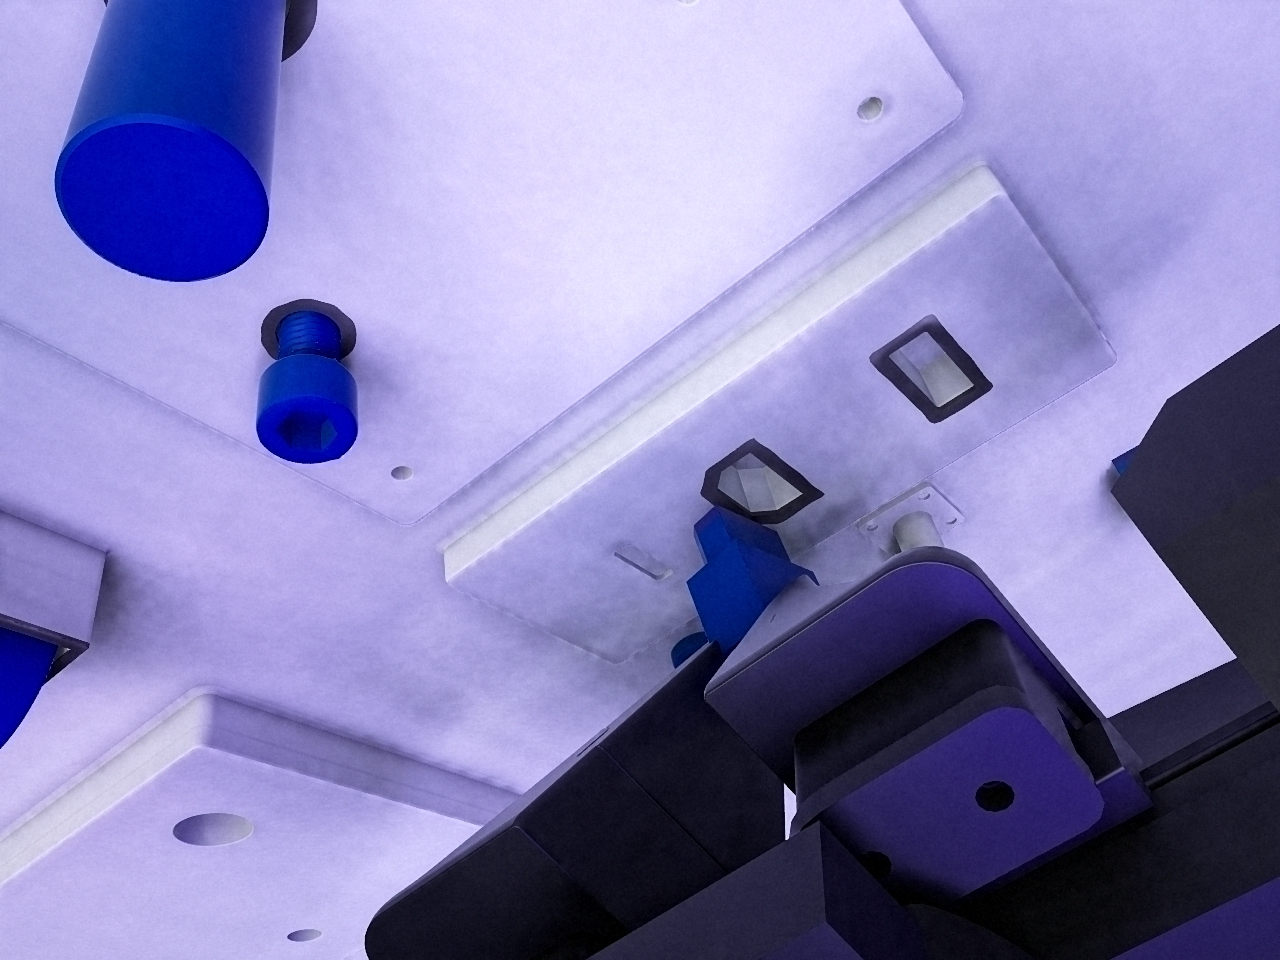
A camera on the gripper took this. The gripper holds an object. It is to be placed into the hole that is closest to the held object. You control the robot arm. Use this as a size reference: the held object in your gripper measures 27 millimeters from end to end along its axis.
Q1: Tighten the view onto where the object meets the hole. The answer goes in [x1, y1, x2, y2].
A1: [580, 420, 870, 710]
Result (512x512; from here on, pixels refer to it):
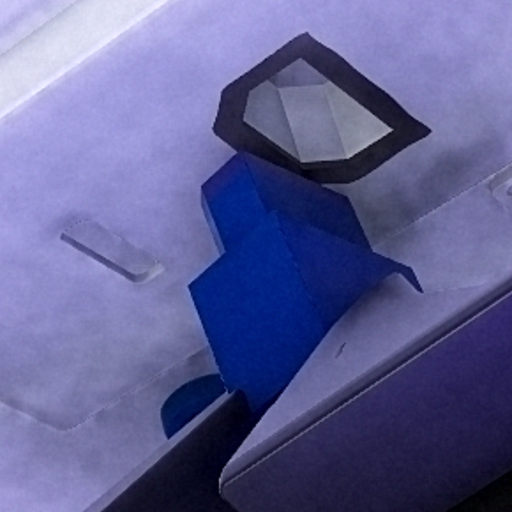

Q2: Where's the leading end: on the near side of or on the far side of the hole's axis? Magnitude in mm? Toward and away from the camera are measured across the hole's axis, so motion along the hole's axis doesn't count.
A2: Far side, 1.9 mm

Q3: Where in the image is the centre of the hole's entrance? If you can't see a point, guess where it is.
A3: (313, 122)

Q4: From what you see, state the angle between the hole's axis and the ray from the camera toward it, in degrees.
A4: 52 degrees

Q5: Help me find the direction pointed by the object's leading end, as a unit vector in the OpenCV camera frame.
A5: [-0.26, -0.71, 0.66]

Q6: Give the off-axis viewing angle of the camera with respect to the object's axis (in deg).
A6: 53 degrees

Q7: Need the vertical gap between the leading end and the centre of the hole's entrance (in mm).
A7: 6.1 mm

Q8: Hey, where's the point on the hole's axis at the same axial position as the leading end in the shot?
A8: (328, 168)

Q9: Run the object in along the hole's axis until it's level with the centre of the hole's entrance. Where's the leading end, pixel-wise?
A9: (255, 152)
